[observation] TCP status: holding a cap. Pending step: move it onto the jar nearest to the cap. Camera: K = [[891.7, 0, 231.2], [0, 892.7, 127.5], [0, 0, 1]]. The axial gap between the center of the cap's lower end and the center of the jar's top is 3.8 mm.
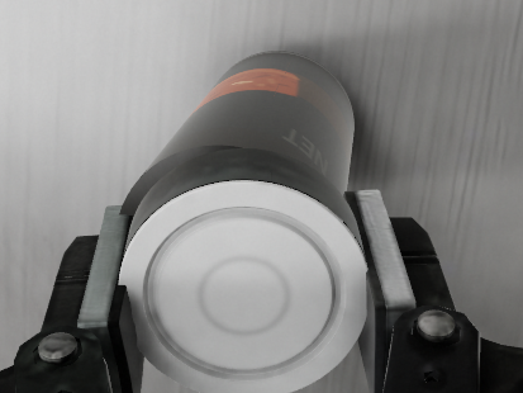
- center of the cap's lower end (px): (244, 256)
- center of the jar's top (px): (223, 254)
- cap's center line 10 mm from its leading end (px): (244, 287)
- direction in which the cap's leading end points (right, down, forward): [0.01, -0.38, 0.93]
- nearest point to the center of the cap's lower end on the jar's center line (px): (220, 263)
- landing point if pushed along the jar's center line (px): (247, 247)
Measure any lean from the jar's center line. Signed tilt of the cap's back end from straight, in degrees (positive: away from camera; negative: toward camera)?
+3°
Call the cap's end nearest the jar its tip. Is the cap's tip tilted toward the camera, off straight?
Yes.
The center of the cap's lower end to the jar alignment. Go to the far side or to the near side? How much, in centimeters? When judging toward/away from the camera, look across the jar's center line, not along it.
far side, 0.29 cm
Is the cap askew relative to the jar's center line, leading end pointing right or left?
left
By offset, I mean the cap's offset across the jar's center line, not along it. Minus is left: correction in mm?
-3.4 mm
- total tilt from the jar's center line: 10°
